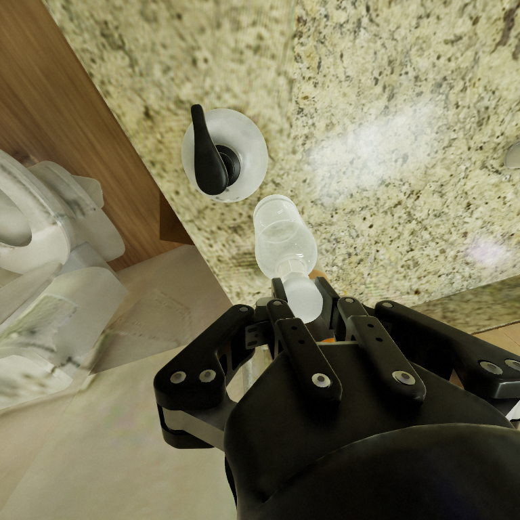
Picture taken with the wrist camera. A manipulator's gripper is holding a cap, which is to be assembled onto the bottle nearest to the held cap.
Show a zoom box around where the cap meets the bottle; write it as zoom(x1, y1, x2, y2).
zoom(240, 240, 340, 340)
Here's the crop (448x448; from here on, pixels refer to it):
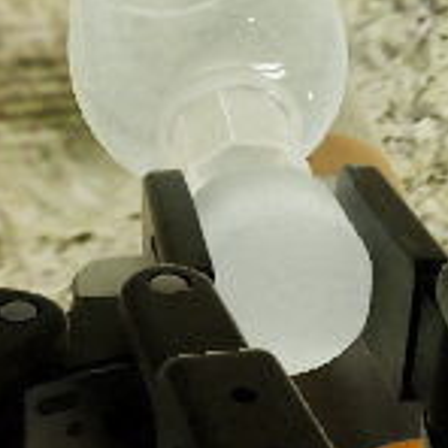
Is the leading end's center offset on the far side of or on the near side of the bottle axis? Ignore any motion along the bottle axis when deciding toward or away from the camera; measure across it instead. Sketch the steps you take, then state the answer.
Leading end at x=259, y=241, bottle at x=245, y=191
Gap along the axis ≈ 11.7 mm
Pushed straight on, it lands at x=247, y=199
Its miss has a component of 8.3 px to the far side
Scale that way ≈ 4.46 px/mm
Offset = 8.3 / 4.46 = 1.9 mm
Answer: far side
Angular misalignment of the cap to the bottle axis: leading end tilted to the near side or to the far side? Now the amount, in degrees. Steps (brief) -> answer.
If it were straight, the cap would be seen about 41° from end-on
It's seen about 29° from end-on
Its back end leans 41 - 29 = 12° to the near side, so its leading end points to the far side
Answer: far side, 12 deg
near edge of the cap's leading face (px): x=236, y=166
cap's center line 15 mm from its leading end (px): x=279, y=286
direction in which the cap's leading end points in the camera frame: [-0.04, -0.32, 0.95]
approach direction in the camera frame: [-0.04, -0.51, 0.86]
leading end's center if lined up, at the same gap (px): x=258, y=233
